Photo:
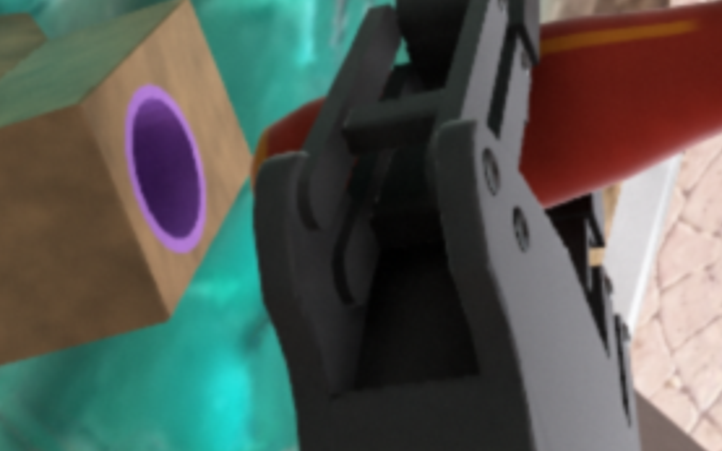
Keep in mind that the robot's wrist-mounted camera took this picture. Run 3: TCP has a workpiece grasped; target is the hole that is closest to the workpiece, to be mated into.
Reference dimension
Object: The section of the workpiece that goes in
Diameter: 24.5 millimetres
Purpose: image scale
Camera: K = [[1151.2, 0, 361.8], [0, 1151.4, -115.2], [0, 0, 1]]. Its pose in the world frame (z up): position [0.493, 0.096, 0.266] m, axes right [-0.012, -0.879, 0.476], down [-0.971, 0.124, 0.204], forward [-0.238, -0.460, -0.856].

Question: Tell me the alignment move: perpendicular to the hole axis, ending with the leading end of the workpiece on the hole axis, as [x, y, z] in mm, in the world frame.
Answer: [1.4, -10.6, -15.4]
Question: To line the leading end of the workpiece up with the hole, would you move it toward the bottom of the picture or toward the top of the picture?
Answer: Up
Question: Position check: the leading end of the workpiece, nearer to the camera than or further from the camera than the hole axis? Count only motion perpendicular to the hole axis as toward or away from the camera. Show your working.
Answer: Leading end at (261, 192), hole at (167, 167)
Gap along the axis ≈ 22.8 mm
Pushed straight in, it lands at (138, 227)
Its miss has a component of 42.2 px nearer to the camera
Scale that way ≈ 2.52 px/mm
Offset = 42.2 / 2.52 = 16.7 mm
So: Nearer
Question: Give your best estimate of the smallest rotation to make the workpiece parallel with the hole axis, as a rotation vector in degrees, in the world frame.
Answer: [-1, 0, 1]
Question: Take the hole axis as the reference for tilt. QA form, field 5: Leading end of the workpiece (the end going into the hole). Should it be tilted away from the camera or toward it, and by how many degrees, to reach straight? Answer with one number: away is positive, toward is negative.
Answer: 2°
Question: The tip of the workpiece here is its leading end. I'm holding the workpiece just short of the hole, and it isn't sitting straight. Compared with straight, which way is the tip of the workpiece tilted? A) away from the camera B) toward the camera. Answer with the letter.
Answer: B
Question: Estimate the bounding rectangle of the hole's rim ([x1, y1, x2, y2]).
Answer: [132, 97, 200, 238]
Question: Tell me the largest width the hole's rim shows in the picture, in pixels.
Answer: 145 px
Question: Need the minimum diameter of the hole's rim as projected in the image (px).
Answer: 61 px
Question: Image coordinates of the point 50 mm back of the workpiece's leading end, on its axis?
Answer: (553, 109)
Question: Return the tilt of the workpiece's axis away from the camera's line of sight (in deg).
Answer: 71 degrees
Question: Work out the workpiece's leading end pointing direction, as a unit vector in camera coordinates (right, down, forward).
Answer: [-0.93, 0.31, 0.18]
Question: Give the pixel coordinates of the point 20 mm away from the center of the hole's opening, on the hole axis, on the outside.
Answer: (266, 138)
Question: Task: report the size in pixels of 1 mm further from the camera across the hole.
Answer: 2.3
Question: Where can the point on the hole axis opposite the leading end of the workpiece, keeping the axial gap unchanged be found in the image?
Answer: (280, 133)
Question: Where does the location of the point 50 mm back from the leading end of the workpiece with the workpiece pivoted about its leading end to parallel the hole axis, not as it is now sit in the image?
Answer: (552, 109)
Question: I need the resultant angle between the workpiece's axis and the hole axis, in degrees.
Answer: 2 degrees
